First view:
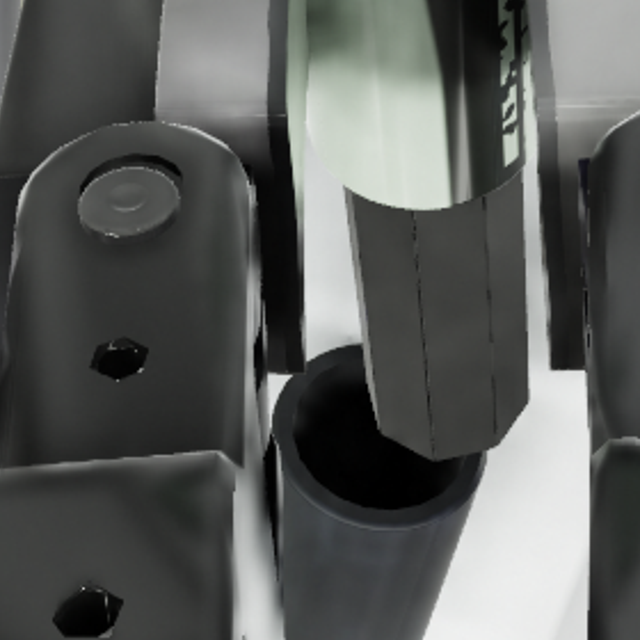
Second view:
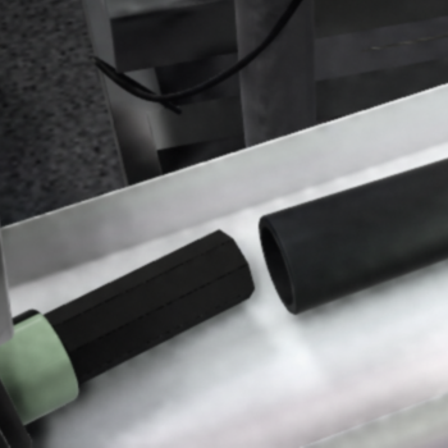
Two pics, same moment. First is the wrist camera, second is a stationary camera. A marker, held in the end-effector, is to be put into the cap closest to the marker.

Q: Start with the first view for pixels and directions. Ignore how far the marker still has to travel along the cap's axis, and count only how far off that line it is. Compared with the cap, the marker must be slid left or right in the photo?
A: Left
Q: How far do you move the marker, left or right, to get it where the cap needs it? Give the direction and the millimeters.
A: 4.5 mm left
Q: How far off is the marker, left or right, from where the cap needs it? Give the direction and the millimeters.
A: 4.5 mm right
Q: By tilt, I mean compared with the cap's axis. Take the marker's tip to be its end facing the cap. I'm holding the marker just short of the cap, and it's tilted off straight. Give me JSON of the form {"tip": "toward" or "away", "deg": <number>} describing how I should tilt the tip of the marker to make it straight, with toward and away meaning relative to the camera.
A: {"tip": "toward", "deg": 3}
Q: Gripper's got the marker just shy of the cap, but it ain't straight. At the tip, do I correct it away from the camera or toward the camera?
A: Toward
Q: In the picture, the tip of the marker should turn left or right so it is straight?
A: left
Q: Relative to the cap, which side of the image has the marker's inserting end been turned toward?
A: Right
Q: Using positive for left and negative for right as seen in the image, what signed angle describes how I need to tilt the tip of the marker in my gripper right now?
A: 11°
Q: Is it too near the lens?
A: No
